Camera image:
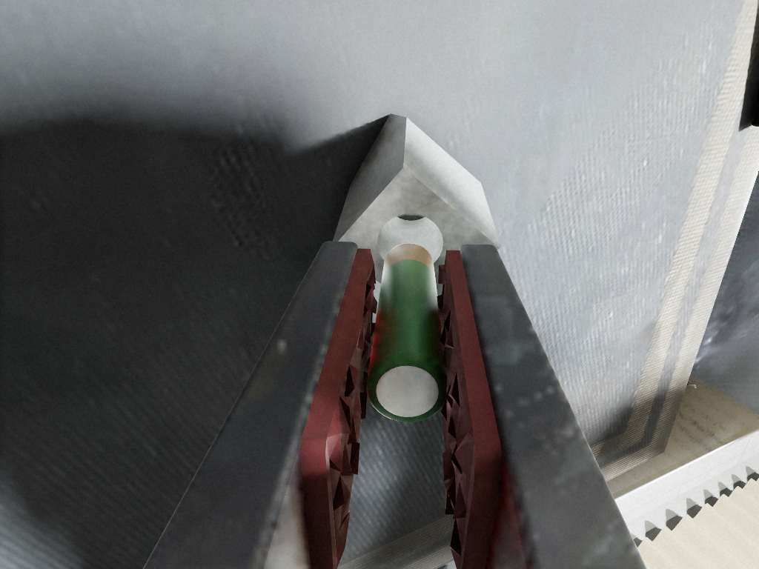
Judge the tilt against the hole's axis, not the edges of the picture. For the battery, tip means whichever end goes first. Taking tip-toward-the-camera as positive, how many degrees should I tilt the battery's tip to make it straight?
10 degrees

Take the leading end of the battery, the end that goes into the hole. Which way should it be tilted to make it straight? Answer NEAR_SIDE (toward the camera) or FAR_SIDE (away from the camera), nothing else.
NEAR_SIDE

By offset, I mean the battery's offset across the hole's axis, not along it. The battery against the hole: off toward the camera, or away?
away

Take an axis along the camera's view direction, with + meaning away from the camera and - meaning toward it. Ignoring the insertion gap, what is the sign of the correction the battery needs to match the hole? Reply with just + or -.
-
